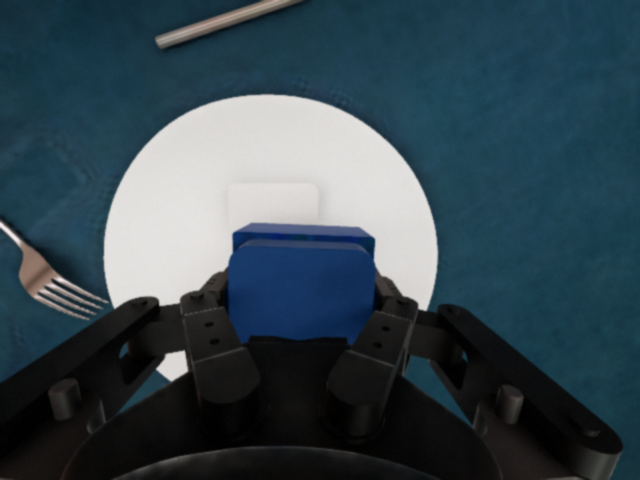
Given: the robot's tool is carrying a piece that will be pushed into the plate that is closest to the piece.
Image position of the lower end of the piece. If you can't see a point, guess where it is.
[304, 277]
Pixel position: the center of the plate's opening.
[275, 271]
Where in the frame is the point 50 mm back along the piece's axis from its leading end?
[301, 314]
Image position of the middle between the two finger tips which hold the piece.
[303, 281]
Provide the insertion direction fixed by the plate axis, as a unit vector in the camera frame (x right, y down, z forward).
[-0.04, -0.18, 0.98]
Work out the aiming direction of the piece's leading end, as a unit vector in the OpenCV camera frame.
[-0.03, -0.18, 0.98]
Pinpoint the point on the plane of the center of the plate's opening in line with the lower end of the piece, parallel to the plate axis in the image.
[304, 274]
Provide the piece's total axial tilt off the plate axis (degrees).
0 degrees
